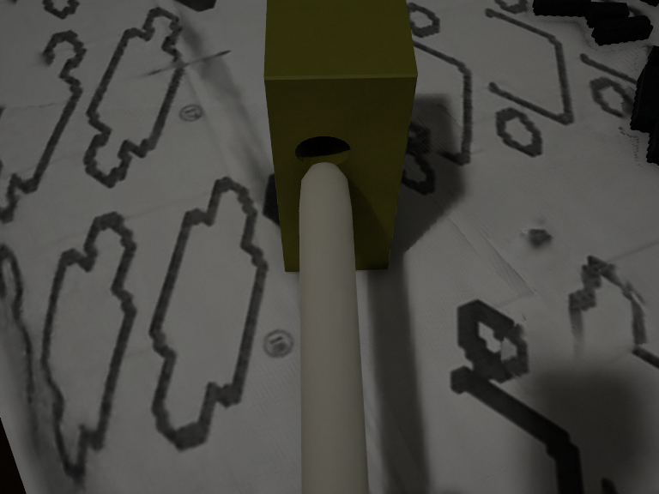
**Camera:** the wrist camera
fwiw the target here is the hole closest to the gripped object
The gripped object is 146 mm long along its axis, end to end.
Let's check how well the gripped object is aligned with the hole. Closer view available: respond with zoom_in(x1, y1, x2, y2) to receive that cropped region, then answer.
zoom_in(210, 90, 450, 330)
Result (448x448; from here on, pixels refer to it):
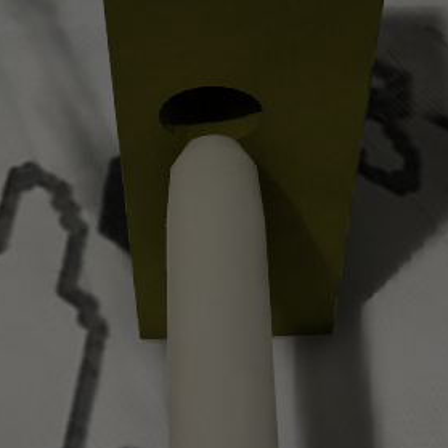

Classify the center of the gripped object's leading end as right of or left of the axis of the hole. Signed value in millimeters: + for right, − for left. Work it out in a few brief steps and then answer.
Leading end at [212, 147], hole at [211, 115]
Gap along the axis ≈ 2.8 mm
Pushed straight in, it lands at [212, 131]
Its miss has a component of 0.4 px right
Scale that way ≈ 7.62 px/mm
Offset = 0.4 / 7.62 = 0.1 mm
So: 0.1

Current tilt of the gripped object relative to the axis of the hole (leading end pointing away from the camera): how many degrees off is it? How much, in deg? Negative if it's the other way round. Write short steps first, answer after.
If it were straight, the gripped object would be seen about 49° from end-on
It's seen about 48° from end-on
Its rear end leans 49 - 48 = 1° closer to the camera, so its leading end points farther from the camera
So: 1

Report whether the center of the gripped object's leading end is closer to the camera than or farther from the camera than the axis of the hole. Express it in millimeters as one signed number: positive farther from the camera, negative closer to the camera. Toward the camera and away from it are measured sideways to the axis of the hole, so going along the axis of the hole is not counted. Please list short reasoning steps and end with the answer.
Leading end at [212, 147], hole at [211, 115]
Gap along the axis ≈ 2.8 mm
Pushed straight in, it lands at [212, 131]
Its miss has a component of 16.2 px farther from the camera
Scale that way ≈ 5.14 px/mm
Offset = 16.2 / 5.14 = 3.2 mm
So: 3.2

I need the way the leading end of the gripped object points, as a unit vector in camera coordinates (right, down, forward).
[-0.03, -0.82, 0.57]

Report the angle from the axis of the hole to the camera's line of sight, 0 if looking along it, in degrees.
48°

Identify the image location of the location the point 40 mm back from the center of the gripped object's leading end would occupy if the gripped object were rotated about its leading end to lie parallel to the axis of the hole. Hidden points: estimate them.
[222, 418]
